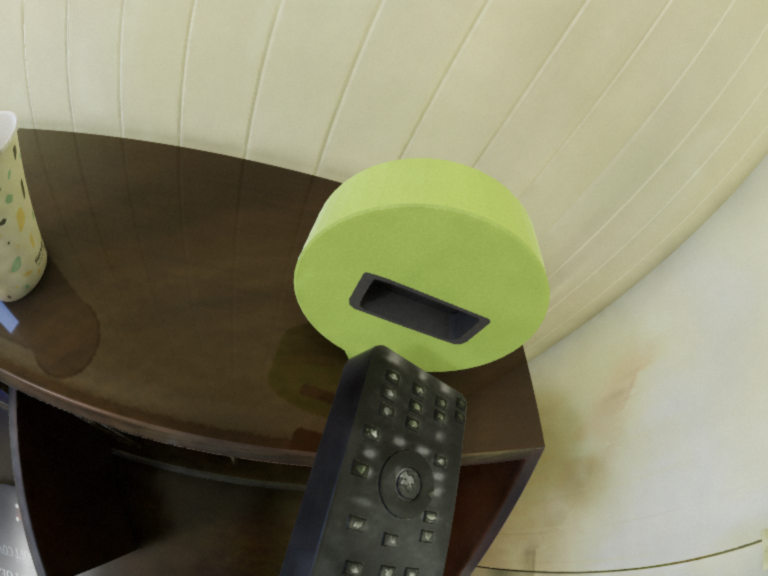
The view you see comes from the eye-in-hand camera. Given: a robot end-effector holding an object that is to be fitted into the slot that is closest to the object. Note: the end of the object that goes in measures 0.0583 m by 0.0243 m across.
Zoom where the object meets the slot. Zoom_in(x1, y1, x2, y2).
zoom_in(130, 116, 590, 576)
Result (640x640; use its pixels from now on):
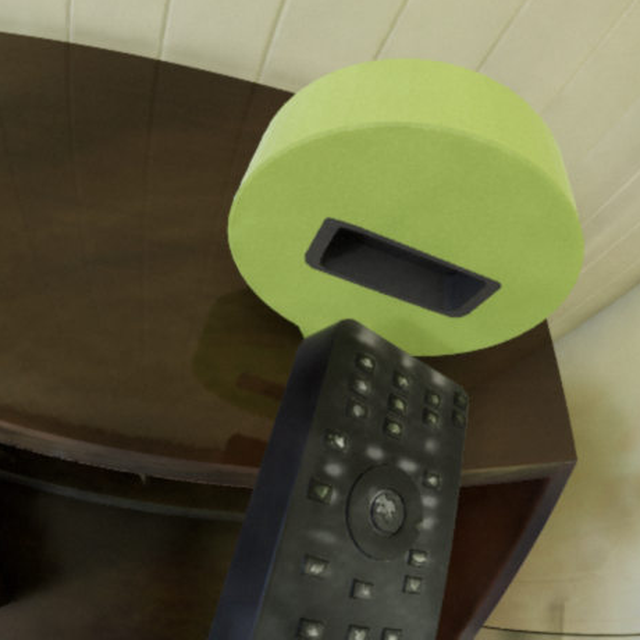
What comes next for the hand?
Tilt the object's rear end 4 degrees to the right and 3 degrees away from the viewer, pivoting on its leading end. Twist it 17 degrees anticlockwise, as seen from its rear end. Move the object 1.3 mm to the right and 0.9 mm toward the viewer. Then slide it straight in.
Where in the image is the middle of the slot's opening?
(402, 274)
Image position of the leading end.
(389, 364)
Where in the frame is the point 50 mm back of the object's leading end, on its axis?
(358, 513)
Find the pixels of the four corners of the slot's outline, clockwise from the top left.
(340, 224), (489, 283), (452, 314), (315, 265)
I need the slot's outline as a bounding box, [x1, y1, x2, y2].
[315, 224, 489, 314]
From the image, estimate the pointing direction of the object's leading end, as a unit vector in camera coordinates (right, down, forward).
[0.20, -0.71, 0.67]
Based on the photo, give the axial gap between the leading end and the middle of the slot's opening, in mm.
36.4 mm
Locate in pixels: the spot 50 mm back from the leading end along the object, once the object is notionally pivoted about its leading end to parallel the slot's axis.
(370, 516)
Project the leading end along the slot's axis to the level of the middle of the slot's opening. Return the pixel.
(399, 275)
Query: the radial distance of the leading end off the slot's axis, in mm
1.6 mm
